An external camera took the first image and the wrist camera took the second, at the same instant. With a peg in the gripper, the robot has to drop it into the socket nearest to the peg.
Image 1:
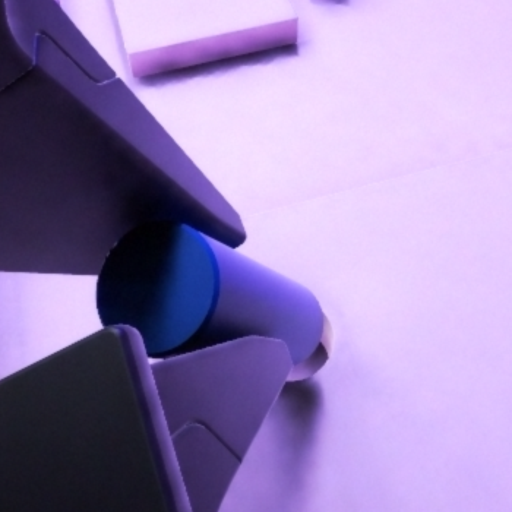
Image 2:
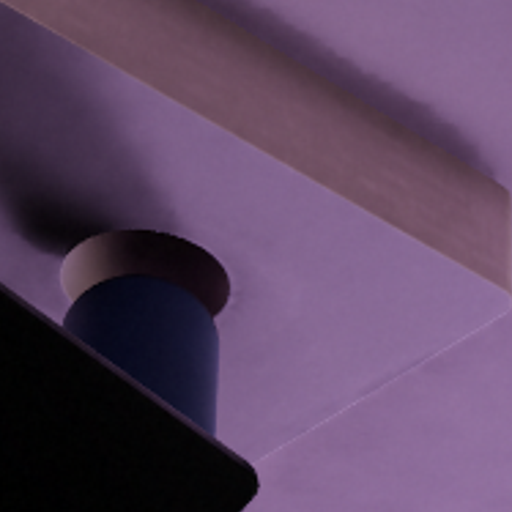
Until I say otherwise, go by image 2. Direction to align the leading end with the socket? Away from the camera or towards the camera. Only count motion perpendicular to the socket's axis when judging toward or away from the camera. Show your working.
Image 2: leading end at [139, 343], socket at [144, 284]
Image 1: leading end at [281, 323], socket at [288, 337]
Let g be the gap along the axis, d the offset away from image 2's camera, and s the offset to the right in image 2
s ≈ 0.2 mm
In image 2 it looks 5.9 mm out along the axis: 0.8 g + 0.6 d = 5.9
In image 1 it looks -1.4 mm across the axis (right is positive): 0.64 d - 0.76 s = -1.4
Solving: g = 8.8 mm, d = -1.9 mm
So: away

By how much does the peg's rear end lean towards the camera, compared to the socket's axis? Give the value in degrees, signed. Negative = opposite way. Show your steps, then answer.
If it were straight, the peg would be seen about 55° from end-on
It's seen about 28° from end-on
Its rear end leans 55 - 28 = 27° towards the camera, so its leading end points away from the camera
So: 27

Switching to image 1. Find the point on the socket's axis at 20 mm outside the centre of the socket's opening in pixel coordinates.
[289, 287]

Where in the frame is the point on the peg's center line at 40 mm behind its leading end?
[188, 296]

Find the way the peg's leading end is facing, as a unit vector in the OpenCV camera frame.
[0.31, 0.25, 0.92]

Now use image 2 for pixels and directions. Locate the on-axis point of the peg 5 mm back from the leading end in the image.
[136, 368]

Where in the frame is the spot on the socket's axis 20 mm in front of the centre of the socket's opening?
[124, 448]

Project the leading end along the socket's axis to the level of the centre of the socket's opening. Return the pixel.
[148, 273]

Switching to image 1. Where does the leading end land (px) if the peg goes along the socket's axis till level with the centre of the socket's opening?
[281, 343]

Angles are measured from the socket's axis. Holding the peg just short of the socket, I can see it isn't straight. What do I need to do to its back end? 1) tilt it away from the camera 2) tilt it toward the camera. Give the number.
1

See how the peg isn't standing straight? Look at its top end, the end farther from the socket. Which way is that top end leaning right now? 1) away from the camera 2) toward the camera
2
